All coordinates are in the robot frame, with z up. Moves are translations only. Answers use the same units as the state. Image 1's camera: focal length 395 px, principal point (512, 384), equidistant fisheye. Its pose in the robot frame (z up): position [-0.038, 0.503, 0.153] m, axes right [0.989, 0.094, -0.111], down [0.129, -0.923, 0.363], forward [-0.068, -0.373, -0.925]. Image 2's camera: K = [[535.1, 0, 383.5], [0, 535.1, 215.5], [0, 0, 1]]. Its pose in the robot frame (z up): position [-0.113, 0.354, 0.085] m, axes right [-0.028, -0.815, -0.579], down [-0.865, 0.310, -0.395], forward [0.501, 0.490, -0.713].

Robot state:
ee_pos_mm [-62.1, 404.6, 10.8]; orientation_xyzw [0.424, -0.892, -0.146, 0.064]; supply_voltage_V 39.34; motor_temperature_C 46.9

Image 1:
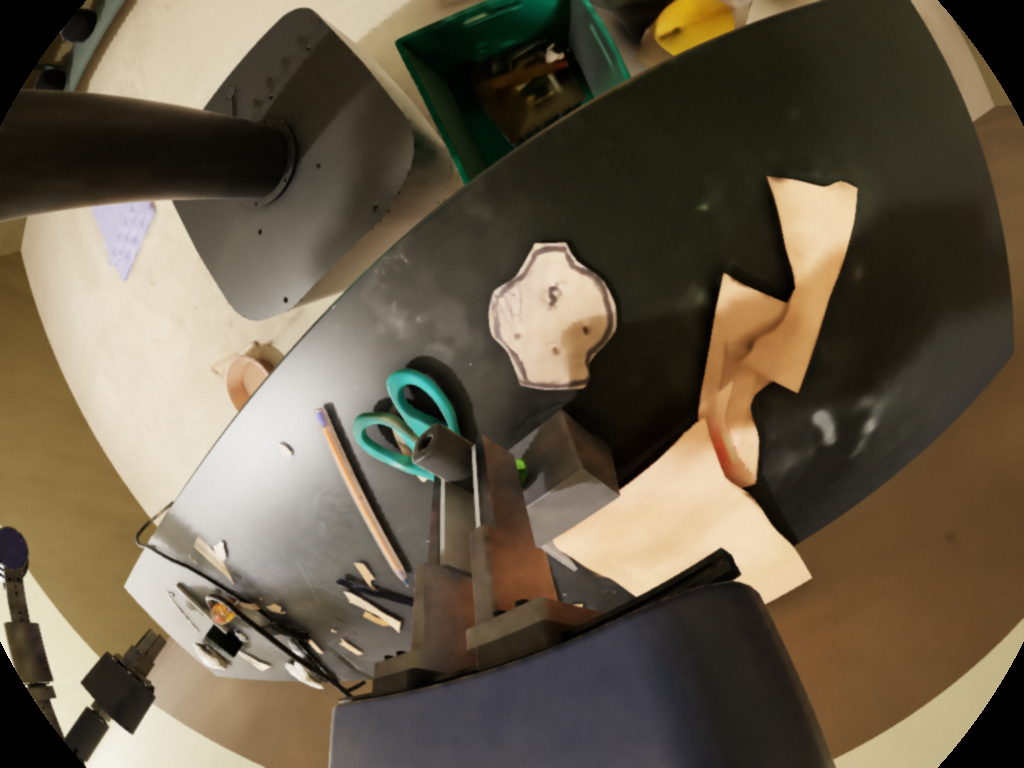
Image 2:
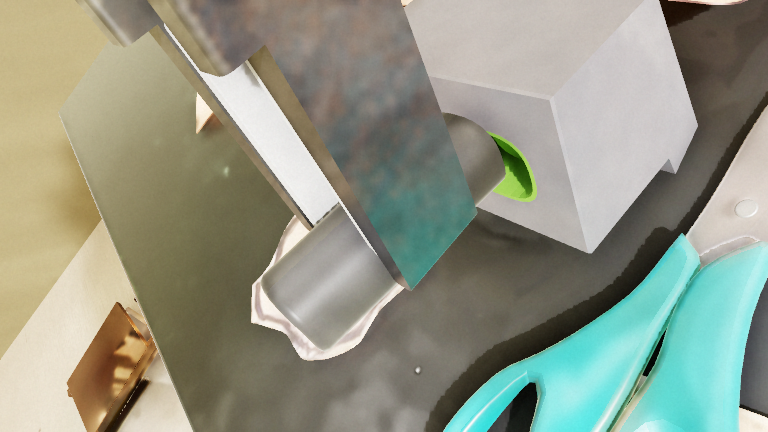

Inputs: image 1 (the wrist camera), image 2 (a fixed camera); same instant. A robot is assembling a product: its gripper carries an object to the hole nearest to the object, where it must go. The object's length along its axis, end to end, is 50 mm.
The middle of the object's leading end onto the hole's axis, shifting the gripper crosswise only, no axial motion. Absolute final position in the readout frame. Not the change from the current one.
[-64.3, 406.3, 2.5]
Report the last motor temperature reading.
46.9 C
